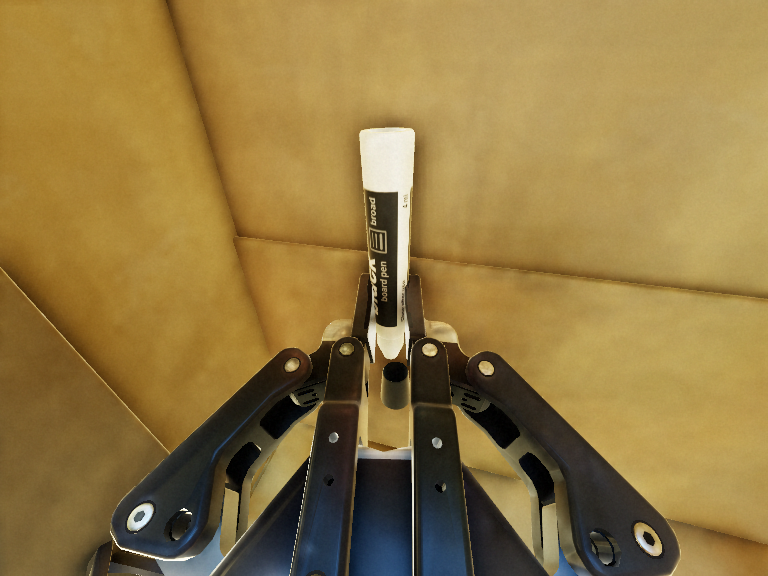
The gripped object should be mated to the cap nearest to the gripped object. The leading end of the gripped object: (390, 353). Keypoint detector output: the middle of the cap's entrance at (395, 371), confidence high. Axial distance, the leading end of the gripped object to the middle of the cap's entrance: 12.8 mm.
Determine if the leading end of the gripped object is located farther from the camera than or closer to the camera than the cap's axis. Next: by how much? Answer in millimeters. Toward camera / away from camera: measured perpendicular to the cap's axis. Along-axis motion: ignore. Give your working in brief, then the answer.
Leading end at (390, 353), cap at (395, 371)
Gap along the axis ≈ 12.8 mm
Pushed straight in, it lands at (391, 368)
Its miss has a component of 3.2 px farther from the camera
Scale that way ≈ 1.37 px/mm
Offset = 3.2 / 1.37 = 2.3 mm
=> 2.3 mm farther

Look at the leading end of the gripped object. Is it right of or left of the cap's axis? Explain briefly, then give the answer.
Leading end at (390, 353), cap at (395, 371)
Gap along the axis ≈ 12.8 mm
Pushed straight in, it lands at (391, 368)
Its miss has a component of 4.4 px left
Scale that way ≈ 1.69 px/mm
Offset = 4.4 / 1.69 = 2.6 mm
=> left

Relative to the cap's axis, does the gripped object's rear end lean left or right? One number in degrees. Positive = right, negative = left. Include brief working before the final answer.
Leading end at (390, 353)
50 mm back along its center line: (389, 280)
If it were straight, that would be at (389, 278)
The difference has a component of 0.3 px right
At about 2.16 px/mm, that's 0.3 / 2.16 = 0.1 mm
Its rear end leans asin(0.1 / 50) = 0° that way
=> 0

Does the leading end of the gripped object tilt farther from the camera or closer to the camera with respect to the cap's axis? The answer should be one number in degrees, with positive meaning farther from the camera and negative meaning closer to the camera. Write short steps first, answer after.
If it were straight, the gripped object would be seen about 43° from end-on
It's seen about 41° from end-on
Its rear end leans 43 - 41 = 2° closer to the camera, so its leading end points farther from the camera
=> 2

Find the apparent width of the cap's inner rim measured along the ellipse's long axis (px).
25

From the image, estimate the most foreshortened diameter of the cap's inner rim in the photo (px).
20

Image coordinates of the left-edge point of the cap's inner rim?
(382, 371)

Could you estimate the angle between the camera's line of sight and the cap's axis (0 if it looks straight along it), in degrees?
39

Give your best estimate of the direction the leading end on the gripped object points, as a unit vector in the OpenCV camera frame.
[0.03, 0.82, 0.58]

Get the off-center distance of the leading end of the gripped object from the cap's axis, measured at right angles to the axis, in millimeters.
3.5
